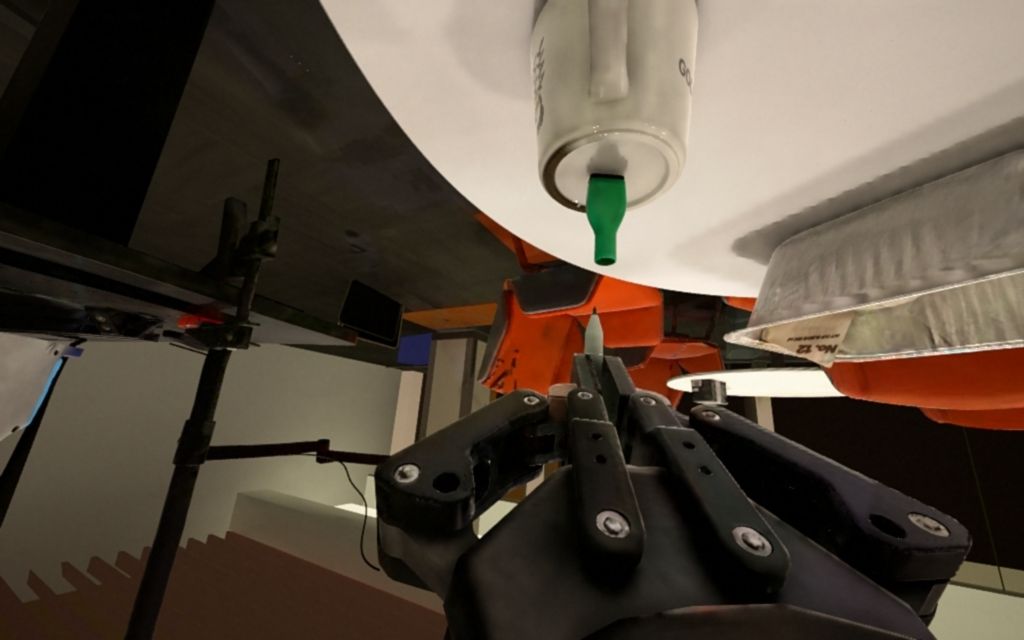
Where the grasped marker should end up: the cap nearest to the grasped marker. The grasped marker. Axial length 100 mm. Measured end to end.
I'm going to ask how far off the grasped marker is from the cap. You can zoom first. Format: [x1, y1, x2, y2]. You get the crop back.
[530, 220, 660, 350]
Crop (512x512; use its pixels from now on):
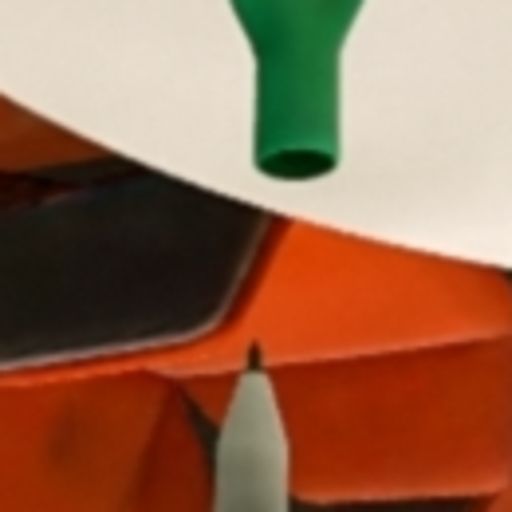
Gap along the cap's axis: 22.0 mm
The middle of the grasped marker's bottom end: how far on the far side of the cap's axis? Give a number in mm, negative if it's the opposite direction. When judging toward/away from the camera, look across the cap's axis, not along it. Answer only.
2.4
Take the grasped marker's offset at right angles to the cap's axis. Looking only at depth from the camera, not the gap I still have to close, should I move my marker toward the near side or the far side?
Toward the near side.
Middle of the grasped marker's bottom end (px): [255, 336]
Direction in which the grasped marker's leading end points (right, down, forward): [0.09, -0.96, 0.26]
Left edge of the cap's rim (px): [258, 165]
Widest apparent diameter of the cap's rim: 76 px
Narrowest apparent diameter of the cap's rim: 31 px
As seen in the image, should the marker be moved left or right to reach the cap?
Right
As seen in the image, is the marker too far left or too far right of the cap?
Too far left
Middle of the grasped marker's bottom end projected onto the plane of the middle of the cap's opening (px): [257, 173]
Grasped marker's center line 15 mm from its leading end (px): [251, 454]
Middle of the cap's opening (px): [296, 164]
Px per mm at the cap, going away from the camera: 3.4
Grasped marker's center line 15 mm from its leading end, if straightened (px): [253, 454]
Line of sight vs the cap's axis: 65°
